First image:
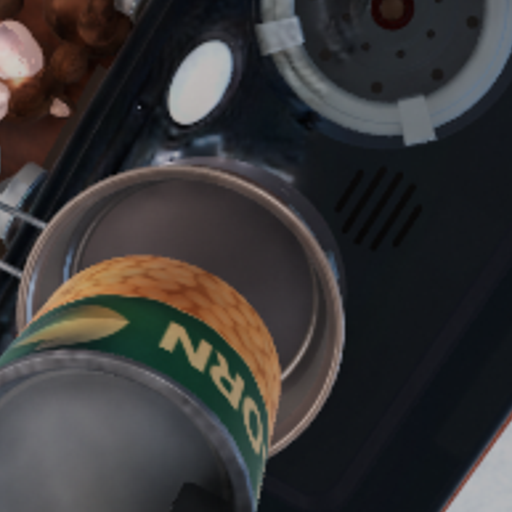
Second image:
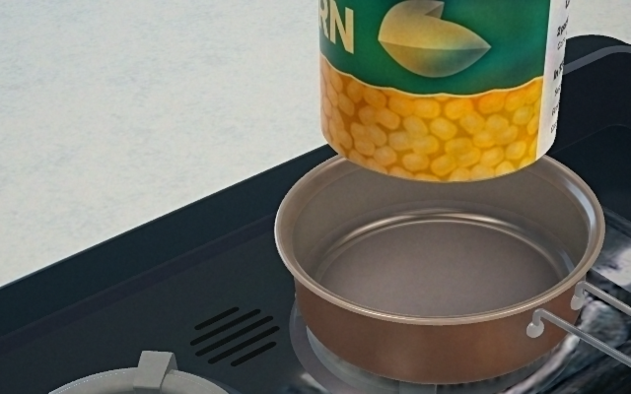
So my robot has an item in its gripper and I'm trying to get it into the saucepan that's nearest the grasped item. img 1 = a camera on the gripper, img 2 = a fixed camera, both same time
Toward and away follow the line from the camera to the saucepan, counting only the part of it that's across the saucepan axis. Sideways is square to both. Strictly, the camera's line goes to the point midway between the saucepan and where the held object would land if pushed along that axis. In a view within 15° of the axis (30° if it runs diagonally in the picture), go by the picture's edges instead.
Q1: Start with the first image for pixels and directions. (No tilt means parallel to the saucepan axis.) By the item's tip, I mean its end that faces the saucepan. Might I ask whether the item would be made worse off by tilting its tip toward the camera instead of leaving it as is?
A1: Yes

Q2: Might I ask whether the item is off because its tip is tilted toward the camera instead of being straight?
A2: Yes

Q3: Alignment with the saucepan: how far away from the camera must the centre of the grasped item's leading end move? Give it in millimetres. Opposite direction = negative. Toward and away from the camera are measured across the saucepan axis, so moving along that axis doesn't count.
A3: -0.3
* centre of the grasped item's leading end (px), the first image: [154, 374]
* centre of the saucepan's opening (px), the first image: [178, 328]
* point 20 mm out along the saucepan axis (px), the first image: [164, 355]
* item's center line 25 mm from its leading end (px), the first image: [127, 426]
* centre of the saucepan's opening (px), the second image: [438, 217]
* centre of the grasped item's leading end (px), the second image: [437, 125]
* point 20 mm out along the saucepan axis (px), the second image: [436, 160]
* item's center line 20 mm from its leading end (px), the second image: [440, 60]
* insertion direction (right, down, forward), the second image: [0.08, 0.82, 0.56]
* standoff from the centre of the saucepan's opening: 31.9 mm
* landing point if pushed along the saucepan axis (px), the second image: [439, 217]
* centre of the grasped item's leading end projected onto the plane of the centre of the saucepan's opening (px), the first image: [176, 329]
